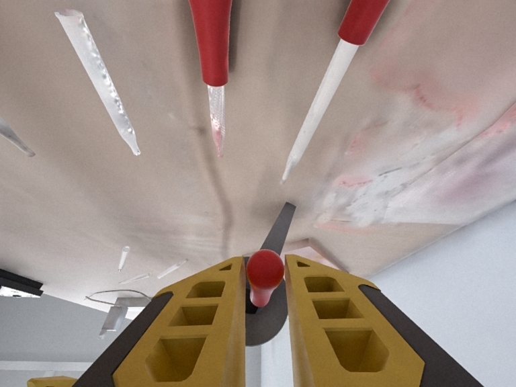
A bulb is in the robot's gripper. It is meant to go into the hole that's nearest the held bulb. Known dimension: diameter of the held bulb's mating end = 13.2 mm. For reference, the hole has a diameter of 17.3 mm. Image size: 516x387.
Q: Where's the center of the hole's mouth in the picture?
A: (251, 295)
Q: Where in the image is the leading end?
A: (259, 296)
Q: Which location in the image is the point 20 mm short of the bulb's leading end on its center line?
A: (262, 281)
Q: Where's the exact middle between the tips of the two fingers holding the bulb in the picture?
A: (264, 261)
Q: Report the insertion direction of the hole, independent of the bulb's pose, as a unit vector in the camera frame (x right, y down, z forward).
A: [-0.19, 0.61, 0.77]
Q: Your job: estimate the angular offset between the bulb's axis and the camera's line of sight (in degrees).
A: 18 deg
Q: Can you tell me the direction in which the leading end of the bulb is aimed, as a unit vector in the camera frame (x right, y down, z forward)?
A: [-0.06, 0.71, 0.70]
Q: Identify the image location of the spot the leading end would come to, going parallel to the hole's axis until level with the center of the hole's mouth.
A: (258, 298)
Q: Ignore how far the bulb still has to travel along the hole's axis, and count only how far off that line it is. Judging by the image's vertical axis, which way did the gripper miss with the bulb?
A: Down
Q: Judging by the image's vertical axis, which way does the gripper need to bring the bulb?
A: Up
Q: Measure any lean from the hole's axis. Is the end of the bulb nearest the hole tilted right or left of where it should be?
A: right
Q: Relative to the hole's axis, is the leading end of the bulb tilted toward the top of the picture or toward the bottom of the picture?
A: Down
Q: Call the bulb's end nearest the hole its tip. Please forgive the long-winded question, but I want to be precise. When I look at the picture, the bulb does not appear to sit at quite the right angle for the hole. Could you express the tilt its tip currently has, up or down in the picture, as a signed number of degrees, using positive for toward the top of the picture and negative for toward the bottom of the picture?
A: -7°
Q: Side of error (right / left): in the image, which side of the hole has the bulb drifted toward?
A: Right
